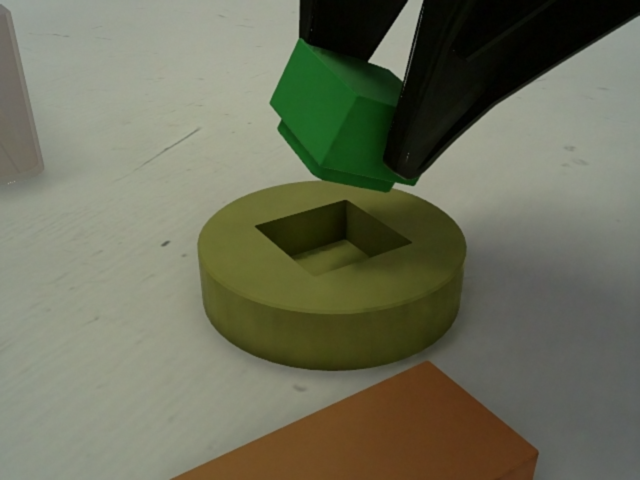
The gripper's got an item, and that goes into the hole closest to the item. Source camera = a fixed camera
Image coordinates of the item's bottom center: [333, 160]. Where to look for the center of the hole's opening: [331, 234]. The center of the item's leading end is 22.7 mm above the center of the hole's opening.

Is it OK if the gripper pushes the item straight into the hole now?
No. Tilt the item's upper end 26° left, pivoting on its bottom. Roll it 4° counterclockwise, as seen from its upper end. Then guide it straight in.

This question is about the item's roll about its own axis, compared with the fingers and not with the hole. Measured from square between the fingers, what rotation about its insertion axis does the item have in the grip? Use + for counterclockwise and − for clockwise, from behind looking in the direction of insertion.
-13°
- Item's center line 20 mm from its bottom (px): [368, 94]
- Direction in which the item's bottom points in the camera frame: [-0.44, 0.79, 0.43]
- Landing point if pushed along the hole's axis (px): [332, 234]
